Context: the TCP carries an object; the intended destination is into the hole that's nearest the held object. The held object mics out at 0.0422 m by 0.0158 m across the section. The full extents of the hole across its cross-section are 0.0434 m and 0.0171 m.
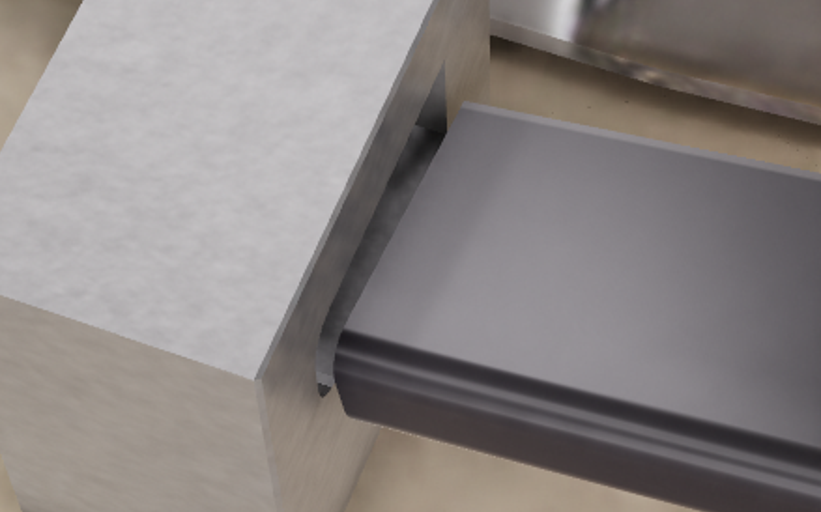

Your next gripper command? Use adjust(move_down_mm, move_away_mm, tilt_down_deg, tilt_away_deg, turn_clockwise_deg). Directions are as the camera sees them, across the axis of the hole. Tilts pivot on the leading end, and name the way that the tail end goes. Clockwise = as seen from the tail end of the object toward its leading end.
adjust(-2.7, -4.2, 4, 10, -4)

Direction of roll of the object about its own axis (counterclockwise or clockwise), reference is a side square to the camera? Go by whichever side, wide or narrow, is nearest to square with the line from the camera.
clockwise

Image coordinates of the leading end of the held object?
[409, 265]

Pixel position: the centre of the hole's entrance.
[383, 234]

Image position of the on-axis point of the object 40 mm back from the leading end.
[715, 337]

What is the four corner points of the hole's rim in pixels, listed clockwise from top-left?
[444, 59], [447, 134], [321, 412], [312, 345]

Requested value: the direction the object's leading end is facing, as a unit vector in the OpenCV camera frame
[-0.87, -0.20, 0.44]

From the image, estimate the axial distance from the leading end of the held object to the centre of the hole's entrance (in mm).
3.4 mm

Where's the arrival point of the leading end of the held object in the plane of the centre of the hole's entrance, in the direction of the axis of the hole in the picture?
[384, 257]
